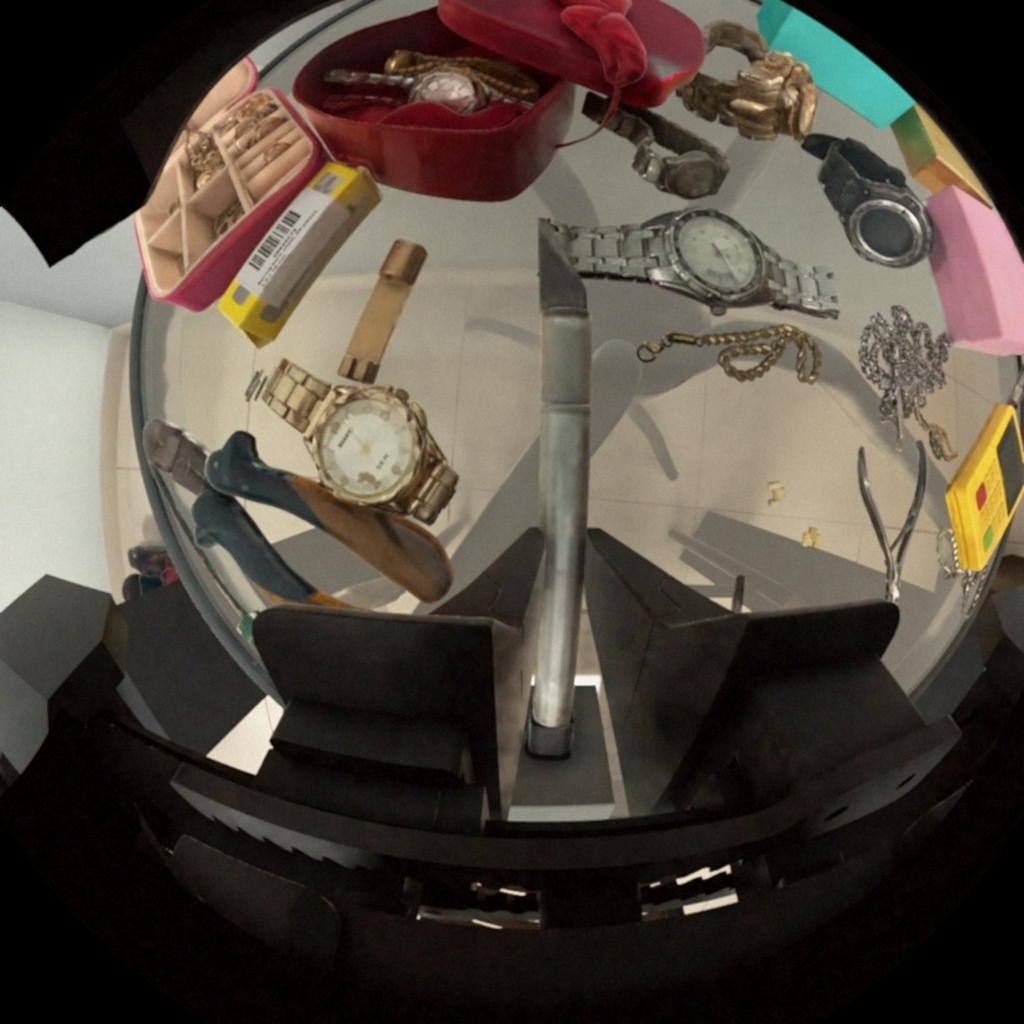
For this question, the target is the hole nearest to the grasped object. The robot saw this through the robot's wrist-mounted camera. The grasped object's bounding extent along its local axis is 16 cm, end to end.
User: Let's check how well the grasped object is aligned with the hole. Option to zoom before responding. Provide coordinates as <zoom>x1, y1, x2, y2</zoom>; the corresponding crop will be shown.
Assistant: <zoom>460, 630, 640, 810</zoom>
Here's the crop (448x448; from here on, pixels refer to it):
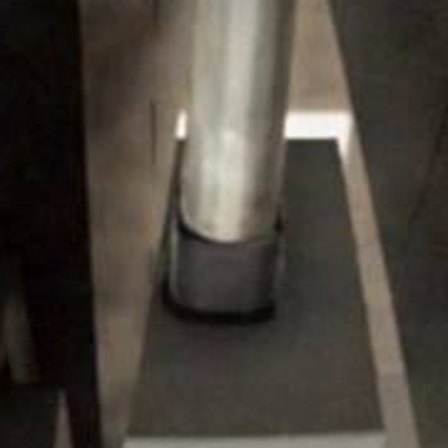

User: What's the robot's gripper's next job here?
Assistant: Tilt the grasped object's tail end 3.4° right and 10.3° toward the camera, pivoting on its leading end. Move the grasped object 2.0 mm away from the camera. Then slide it straight in.
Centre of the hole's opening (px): (222, 276)
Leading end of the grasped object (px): (223, 281)
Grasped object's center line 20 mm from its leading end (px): (231, 177)
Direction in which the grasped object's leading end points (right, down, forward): [0.00, 0.97, 0.25]
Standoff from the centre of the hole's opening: 1.8 mm
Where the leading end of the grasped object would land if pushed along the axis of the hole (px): (222, 287)
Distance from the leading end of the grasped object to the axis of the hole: 2.0 mm
